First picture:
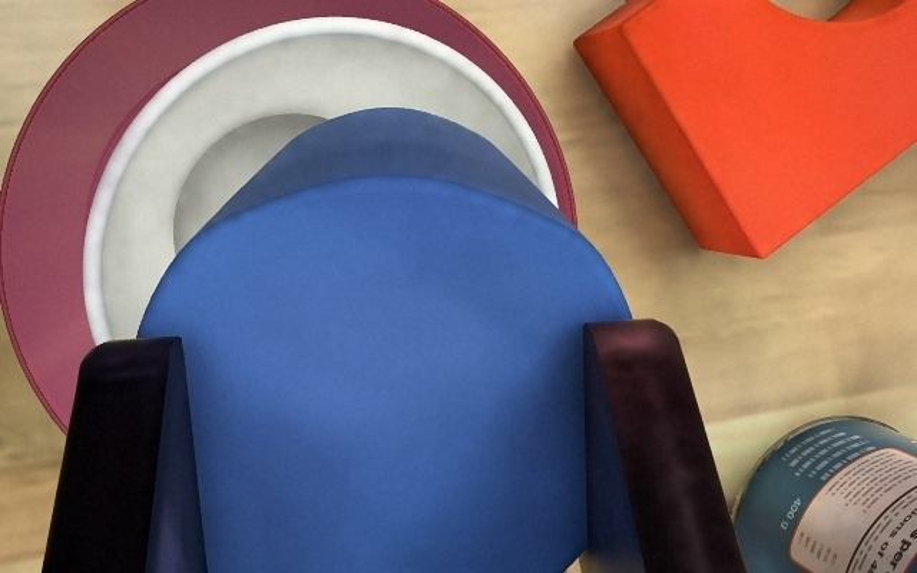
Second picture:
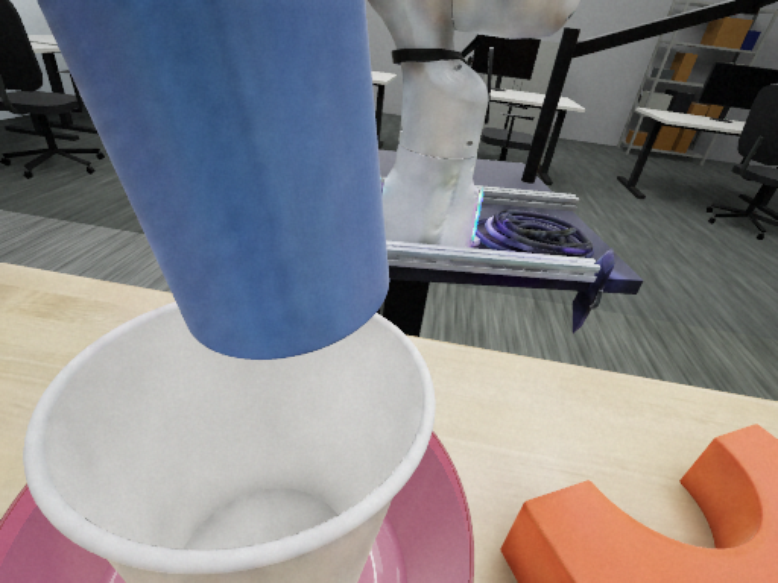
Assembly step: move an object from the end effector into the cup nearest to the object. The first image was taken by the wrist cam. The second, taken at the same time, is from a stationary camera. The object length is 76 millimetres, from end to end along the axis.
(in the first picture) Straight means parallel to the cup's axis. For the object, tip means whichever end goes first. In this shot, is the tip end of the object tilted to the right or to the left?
It's tilted to the right.

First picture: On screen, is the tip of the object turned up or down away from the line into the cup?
up

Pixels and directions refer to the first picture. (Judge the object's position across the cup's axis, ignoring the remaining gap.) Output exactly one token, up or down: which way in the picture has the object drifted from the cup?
up

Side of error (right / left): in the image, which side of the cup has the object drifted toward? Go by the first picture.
Right
